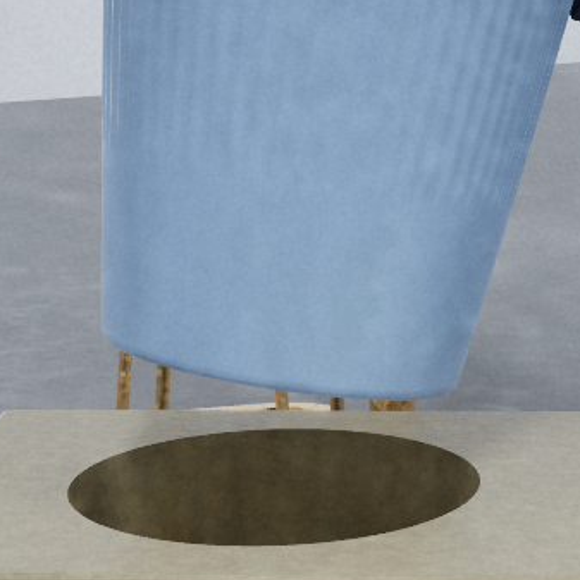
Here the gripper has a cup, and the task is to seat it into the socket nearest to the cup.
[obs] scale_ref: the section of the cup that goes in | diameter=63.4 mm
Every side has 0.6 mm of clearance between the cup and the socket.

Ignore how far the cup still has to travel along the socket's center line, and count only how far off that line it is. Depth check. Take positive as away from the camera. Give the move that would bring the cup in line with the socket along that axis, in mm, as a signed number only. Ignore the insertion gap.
-6.4
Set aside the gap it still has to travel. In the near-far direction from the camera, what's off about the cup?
It's too far from the camera.
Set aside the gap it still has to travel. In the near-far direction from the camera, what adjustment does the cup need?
Move it nearer the camera.
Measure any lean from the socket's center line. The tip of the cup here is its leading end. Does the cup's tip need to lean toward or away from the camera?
It needs to lean away from the camera.
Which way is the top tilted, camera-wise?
Away from the camera.
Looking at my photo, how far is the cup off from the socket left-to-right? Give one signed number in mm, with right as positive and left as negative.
+1.4 mm
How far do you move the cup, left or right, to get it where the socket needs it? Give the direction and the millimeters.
1.4 mm left
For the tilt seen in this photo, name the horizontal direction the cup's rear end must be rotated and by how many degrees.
Left, 10.4°
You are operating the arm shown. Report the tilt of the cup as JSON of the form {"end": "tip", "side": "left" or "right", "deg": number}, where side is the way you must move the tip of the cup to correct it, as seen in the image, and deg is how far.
{"end": "tip", "side": "right", "deg": 10.4}
